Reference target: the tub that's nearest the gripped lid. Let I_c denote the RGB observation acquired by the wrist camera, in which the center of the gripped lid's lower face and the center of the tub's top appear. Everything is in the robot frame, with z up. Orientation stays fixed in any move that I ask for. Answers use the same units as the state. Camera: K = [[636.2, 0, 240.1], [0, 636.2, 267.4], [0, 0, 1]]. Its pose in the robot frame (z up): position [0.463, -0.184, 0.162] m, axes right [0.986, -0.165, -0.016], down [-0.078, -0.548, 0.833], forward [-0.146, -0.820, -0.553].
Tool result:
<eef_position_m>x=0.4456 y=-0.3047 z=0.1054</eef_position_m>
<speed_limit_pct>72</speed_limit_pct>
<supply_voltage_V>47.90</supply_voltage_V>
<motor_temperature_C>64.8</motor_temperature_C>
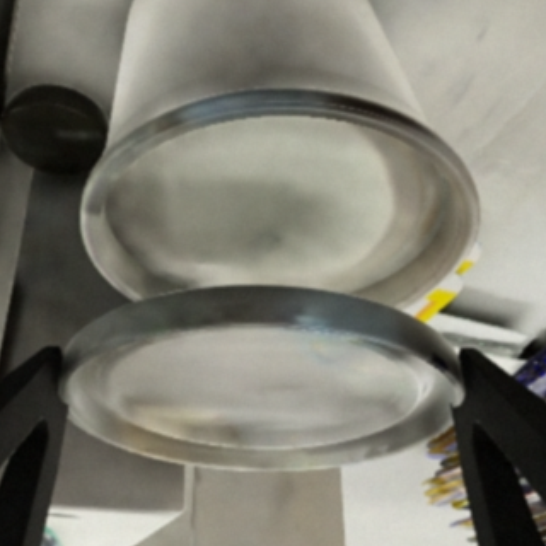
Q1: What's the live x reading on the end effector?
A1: 0.4456
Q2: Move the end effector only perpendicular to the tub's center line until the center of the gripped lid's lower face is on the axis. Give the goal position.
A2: x=0.4510 y=-0.2972 z=0.1054
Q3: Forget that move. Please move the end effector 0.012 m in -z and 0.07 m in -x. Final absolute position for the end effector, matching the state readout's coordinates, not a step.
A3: x=0.3756 y=-0.3047 z=0.0934
